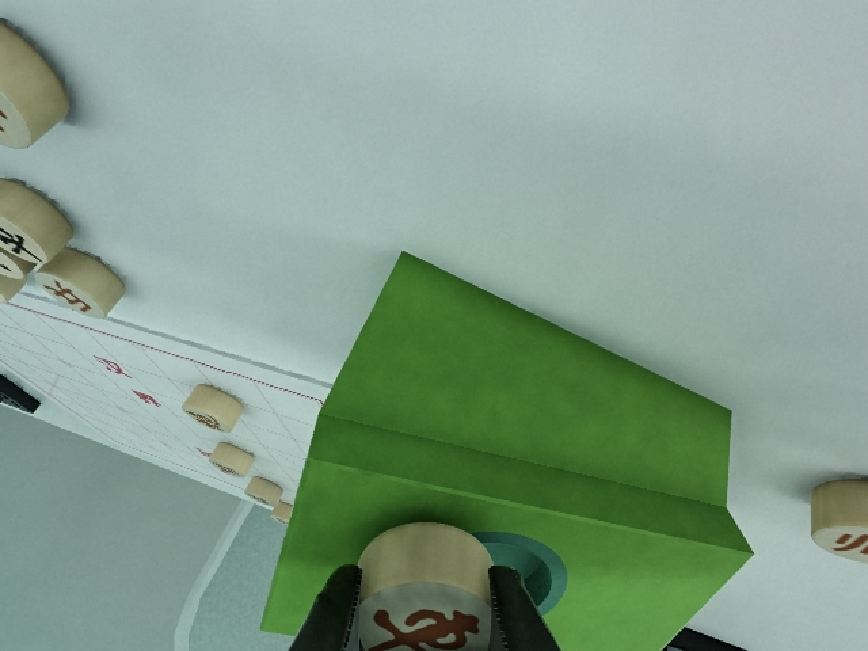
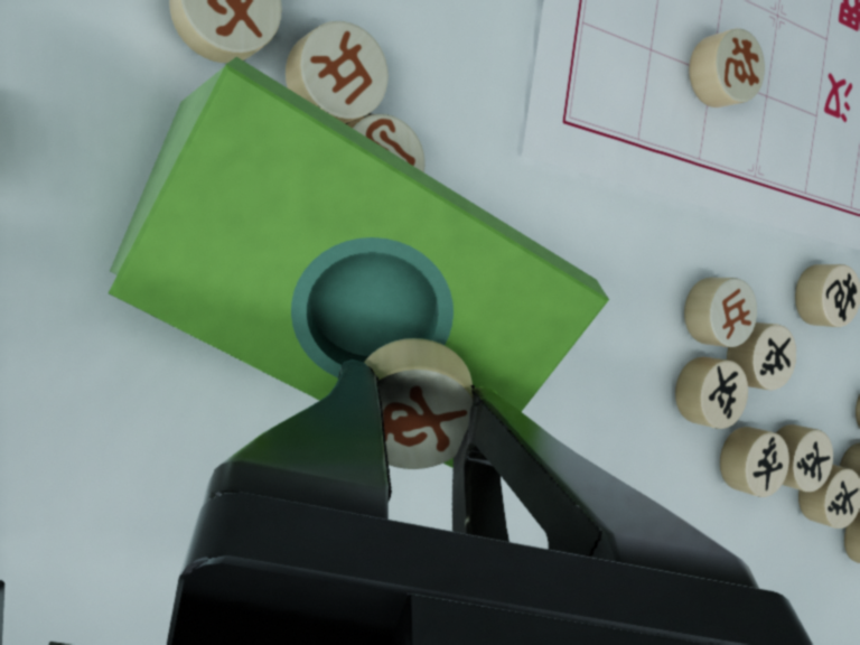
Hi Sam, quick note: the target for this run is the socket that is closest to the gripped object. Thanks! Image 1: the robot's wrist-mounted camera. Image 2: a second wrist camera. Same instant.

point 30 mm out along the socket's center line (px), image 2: [370, 385]
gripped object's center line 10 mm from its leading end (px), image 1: [424, 620]
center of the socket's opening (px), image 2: [372, 314]
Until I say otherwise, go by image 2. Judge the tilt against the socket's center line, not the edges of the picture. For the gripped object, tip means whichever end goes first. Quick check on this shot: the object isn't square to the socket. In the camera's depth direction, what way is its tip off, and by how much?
Toward the camera, 5°
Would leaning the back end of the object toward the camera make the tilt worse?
No
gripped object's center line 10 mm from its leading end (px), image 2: [415, 414]
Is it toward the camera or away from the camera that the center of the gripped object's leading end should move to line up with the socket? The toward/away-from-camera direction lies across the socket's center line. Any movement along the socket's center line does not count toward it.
toward
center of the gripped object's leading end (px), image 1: [426, 568]
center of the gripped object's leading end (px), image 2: [413, 386]
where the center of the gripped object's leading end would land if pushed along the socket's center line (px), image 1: [425, 548]
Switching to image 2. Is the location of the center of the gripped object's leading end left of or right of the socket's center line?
right
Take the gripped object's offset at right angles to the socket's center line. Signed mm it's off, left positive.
-8 mm
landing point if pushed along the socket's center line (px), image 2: [412, 376]
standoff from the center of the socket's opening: 4 mm
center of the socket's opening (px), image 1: [483, 586]
